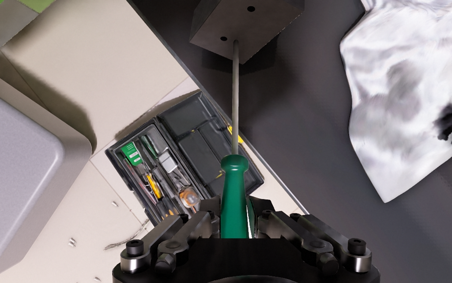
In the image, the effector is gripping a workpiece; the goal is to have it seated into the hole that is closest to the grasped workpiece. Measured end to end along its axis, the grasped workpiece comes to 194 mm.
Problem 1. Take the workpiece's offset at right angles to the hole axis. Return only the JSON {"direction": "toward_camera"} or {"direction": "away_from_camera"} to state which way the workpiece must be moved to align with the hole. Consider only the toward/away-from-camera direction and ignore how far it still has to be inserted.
{"direction": "away_from_camera"}

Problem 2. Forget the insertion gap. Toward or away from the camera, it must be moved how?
Away from the camera

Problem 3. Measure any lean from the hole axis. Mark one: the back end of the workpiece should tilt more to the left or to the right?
left

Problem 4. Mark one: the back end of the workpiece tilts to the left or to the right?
right

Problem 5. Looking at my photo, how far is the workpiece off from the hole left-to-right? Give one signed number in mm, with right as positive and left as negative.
+10.0 mm
